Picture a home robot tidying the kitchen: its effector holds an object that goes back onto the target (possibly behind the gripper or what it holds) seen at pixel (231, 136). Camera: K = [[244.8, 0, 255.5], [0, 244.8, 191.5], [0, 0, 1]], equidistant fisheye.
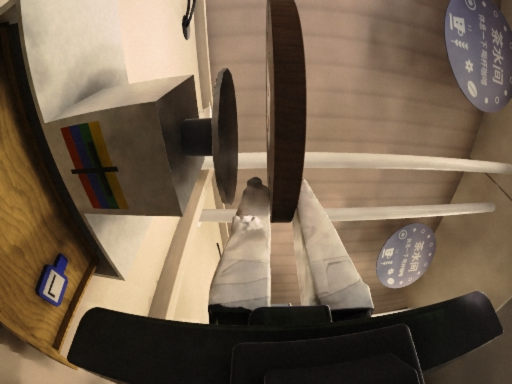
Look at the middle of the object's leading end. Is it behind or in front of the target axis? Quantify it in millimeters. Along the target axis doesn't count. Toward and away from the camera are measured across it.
Can't tell exactly from this view: somewhere between 0.0 mm and 16.0 mm behind. I'd look again from closer, or from another side.

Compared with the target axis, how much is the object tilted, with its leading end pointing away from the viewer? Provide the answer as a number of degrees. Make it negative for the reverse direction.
-1

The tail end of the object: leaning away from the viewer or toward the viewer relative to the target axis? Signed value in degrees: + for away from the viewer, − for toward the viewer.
1

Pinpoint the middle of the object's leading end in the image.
(268, 108)

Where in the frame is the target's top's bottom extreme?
(233, 202)

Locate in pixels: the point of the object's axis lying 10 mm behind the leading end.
(284, 108)

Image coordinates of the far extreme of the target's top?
(238, 133)

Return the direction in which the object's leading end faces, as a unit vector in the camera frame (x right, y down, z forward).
[-1.00, 0.01, 0.02]

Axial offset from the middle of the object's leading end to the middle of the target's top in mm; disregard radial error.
21.4 mm

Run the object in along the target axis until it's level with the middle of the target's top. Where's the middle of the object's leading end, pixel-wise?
(233, 109)

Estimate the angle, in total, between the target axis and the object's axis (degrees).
1°
